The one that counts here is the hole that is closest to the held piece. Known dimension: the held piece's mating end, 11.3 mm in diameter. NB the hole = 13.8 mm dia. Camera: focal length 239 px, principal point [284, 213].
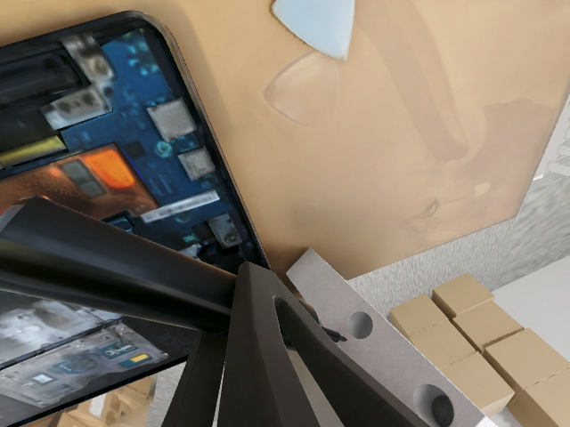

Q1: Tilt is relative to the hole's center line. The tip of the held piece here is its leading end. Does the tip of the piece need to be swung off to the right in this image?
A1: No.
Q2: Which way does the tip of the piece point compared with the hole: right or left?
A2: Right
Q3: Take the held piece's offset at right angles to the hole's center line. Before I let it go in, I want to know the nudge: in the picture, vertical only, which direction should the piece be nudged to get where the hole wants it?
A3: Up
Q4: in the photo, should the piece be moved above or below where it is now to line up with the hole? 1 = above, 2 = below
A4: 1
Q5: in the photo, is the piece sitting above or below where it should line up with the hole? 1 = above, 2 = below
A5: 2
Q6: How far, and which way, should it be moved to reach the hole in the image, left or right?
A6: 7.3 mm right
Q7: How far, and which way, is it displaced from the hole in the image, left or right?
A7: 7.3 mm left
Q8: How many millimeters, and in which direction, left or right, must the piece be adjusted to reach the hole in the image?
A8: 7.3 mm, right
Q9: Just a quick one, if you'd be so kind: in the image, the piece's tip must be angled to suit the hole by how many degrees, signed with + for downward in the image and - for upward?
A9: +5°
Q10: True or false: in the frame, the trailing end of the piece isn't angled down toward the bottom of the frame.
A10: False
